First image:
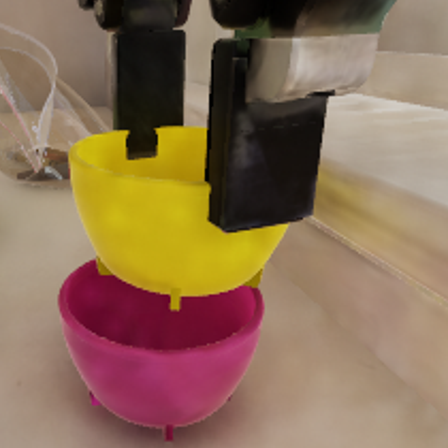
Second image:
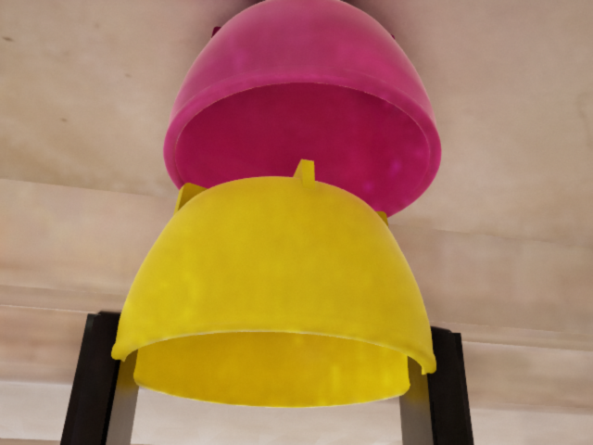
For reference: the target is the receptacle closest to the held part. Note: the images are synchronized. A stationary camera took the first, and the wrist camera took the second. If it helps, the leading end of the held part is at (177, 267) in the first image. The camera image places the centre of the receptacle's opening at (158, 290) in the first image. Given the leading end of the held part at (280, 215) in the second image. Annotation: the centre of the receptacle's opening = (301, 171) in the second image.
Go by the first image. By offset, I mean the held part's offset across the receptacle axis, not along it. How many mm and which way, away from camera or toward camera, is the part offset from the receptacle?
2.2 mm toward the camera.
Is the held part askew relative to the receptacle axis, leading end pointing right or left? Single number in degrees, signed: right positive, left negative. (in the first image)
-1.5
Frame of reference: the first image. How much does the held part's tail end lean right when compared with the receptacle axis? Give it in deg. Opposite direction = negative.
1.5
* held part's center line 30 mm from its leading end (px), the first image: (182, 164)
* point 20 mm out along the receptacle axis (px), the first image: (158, 227)
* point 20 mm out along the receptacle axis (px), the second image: (301, 254)
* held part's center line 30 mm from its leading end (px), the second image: (275, 354)
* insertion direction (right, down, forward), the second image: [0.01, -0.87, 0.49]
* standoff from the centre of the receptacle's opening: 8.9 mm
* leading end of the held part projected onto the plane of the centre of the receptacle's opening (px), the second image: (281, 180)
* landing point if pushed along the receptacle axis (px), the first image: (176, 295)
